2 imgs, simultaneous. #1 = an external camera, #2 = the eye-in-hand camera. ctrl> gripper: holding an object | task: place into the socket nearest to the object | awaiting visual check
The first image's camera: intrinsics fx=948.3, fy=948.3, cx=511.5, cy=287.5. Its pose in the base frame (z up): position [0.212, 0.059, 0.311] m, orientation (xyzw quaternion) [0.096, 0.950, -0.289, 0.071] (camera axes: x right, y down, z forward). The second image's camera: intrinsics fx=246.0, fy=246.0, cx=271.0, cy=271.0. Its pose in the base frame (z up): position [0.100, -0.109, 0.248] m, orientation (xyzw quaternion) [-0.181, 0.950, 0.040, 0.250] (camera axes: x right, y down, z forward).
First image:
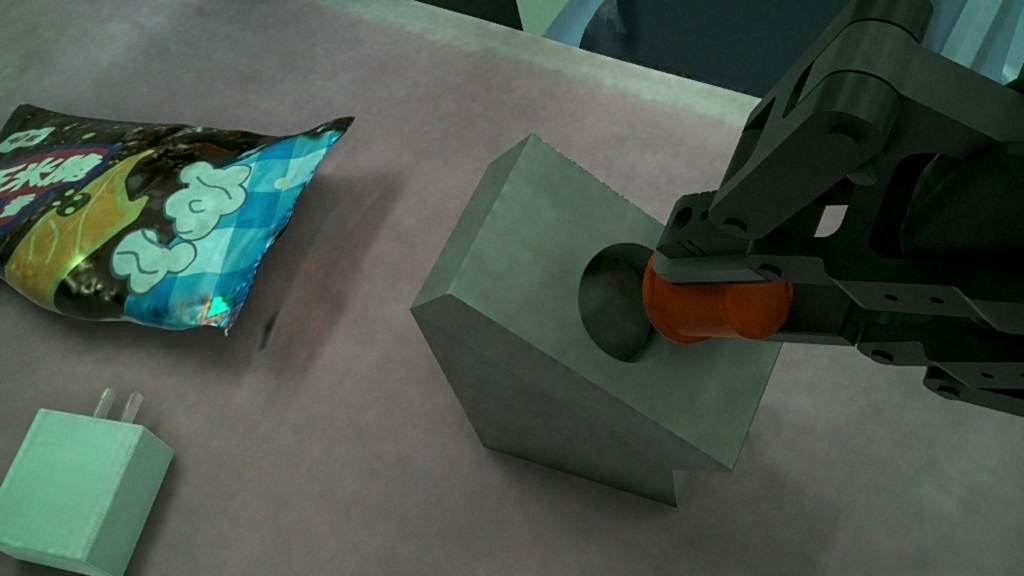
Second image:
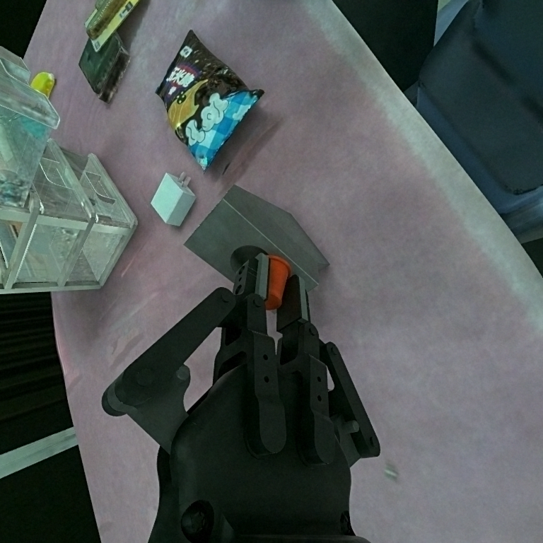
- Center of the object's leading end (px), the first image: (688, 286)
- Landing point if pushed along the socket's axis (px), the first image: (677, 289)
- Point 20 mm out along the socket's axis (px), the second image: (246, 280)

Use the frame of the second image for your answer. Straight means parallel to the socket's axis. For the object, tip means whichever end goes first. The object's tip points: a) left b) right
a
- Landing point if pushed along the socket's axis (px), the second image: (271, 265)
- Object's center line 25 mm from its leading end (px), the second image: (266, 297)
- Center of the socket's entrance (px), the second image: (251, 264)
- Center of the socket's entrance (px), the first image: (632, 302)
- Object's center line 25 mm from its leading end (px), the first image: (750, 295)
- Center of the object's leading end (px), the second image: (270, 269)

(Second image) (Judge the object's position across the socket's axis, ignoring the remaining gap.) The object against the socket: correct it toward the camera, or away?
away

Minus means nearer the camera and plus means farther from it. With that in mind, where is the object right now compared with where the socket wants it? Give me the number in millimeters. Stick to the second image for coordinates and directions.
-3.9 mm

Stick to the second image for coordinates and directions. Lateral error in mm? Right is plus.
14.8 mm
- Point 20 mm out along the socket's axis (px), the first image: (673, 291)

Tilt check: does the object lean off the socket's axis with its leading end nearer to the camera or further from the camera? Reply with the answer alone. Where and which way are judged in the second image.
Nearer

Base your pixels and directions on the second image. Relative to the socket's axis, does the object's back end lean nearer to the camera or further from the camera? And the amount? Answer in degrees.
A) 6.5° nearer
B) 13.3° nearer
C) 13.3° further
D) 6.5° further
C
